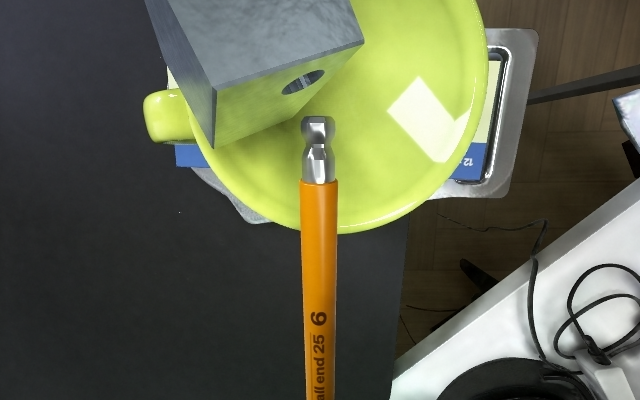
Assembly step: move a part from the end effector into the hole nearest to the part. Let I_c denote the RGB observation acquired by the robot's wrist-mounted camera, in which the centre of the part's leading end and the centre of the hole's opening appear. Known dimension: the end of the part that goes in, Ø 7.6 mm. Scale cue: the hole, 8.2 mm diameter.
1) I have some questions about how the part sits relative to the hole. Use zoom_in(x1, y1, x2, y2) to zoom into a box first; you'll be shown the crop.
zoom_in(230, 0, 470, 240)
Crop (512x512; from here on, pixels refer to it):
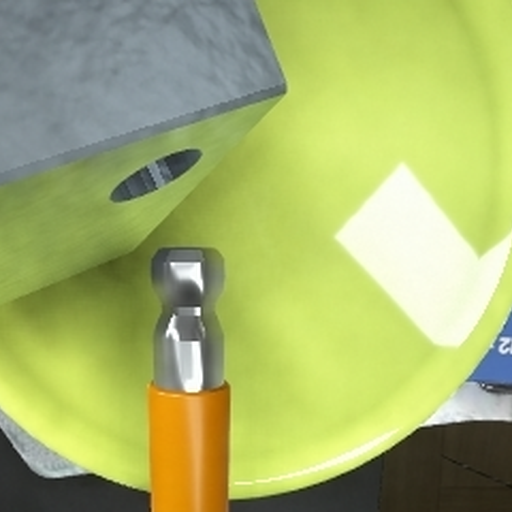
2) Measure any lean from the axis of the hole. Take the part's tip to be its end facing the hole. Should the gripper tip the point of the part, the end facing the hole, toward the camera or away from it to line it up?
Away from it
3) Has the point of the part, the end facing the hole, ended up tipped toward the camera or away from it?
Toward the camera
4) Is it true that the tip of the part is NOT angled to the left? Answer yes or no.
yes
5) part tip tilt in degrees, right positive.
25
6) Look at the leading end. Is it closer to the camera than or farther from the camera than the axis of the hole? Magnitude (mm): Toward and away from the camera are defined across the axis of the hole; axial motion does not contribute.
Farther, 1 mm
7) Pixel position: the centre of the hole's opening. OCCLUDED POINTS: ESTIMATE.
x=155, y=176
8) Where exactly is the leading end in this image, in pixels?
x=187, y=247
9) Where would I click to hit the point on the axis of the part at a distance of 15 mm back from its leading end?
x=188, y=418
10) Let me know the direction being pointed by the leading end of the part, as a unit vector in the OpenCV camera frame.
[0.00, -0.94, -0.33]
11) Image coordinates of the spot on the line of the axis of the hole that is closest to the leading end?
x=187, y=246
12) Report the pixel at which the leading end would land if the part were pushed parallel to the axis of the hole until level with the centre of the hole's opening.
x=156, y=178
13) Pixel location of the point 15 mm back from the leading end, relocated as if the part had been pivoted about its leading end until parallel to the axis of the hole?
x=259, y=408
